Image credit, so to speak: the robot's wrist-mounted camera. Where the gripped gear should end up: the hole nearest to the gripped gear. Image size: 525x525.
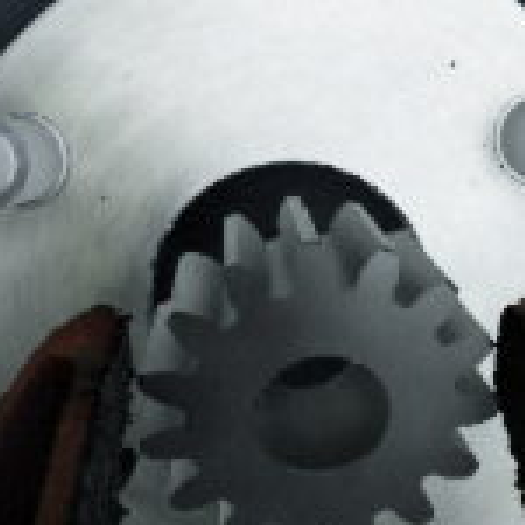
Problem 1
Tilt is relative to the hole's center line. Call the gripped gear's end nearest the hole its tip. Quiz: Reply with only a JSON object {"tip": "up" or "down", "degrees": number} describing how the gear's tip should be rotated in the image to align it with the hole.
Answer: {"tip": "down", "degrees": 7}

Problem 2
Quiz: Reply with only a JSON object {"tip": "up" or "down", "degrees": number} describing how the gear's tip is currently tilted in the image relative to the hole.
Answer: {"tip": "up", "degrees": 7}

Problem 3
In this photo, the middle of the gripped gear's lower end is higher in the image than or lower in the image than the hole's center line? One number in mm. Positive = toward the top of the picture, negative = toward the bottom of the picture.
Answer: 0.5
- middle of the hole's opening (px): (291, 304)
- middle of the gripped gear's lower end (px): (303, 339)
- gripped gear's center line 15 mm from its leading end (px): (313, 381)
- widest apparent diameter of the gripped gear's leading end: 294 px
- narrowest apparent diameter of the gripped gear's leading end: 266 px
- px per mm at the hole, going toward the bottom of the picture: 5.5

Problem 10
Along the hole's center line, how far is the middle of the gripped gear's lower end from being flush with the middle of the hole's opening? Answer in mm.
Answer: Hard to tell from nearly end-on: about 19 to 35 mm. A side view would help.
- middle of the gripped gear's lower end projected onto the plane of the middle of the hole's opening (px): (290, 301)
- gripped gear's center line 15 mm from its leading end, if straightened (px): (313, 368)
